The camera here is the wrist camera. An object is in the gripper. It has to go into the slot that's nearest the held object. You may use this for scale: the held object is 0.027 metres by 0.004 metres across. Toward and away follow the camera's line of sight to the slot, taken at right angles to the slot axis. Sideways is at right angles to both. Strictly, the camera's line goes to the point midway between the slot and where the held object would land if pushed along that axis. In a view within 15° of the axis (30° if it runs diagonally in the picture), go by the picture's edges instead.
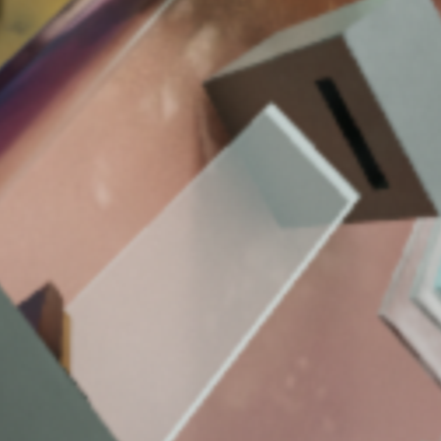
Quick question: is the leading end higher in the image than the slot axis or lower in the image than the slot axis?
higher
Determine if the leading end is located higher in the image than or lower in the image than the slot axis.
higher
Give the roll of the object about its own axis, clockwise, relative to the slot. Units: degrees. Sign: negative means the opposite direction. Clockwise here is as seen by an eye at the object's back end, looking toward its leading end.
-16
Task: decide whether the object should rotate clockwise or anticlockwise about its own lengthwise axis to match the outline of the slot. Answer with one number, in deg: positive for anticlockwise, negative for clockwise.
-16
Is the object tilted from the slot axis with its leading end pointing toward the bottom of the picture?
no
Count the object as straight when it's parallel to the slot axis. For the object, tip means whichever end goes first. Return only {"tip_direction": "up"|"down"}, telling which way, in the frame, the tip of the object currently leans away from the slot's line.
{"tip_direction": "up"}
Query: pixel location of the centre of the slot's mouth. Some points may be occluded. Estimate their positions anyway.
(352, 134)
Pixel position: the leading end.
(311, 152)
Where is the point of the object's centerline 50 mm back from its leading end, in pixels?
(151, 332)
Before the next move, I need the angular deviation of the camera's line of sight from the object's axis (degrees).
55°
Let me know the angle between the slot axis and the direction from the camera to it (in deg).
51°
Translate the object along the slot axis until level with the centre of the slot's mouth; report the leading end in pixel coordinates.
(343, 124)
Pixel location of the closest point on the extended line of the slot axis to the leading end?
(320, 162)
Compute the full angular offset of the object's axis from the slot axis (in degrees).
6°
